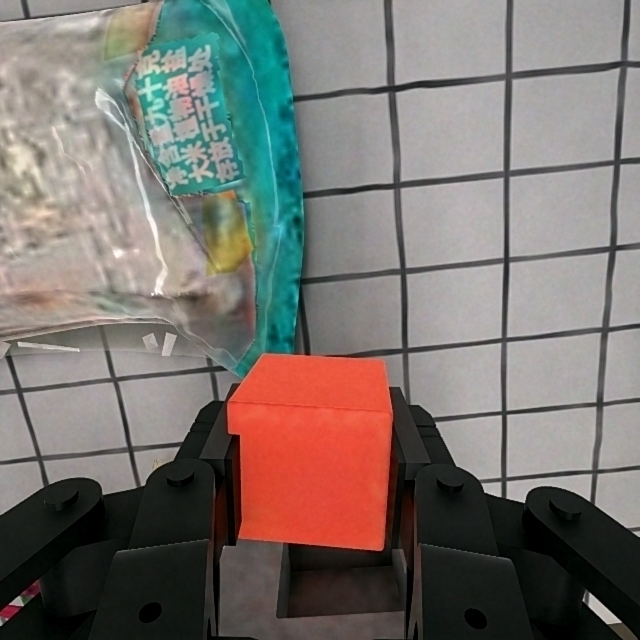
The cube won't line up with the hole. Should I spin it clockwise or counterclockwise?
Spin it 6° counterclockwise.

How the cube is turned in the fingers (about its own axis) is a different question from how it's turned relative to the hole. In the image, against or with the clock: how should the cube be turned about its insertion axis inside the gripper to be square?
against the clock

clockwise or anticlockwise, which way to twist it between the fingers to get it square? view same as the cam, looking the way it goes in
anticlockwise

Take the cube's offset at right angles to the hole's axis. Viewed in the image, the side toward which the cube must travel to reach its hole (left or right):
Right

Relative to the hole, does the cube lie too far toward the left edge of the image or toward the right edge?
It lies too far toward the left edge.

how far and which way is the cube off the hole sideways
6.5 mm left

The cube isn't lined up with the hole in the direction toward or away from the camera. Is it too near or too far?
Too near

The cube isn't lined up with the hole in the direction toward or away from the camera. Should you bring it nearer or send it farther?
Farther

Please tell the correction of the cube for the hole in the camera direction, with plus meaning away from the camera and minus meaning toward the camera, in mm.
+10.3 mm

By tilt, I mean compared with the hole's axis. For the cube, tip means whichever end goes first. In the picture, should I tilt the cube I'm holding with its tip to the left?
No
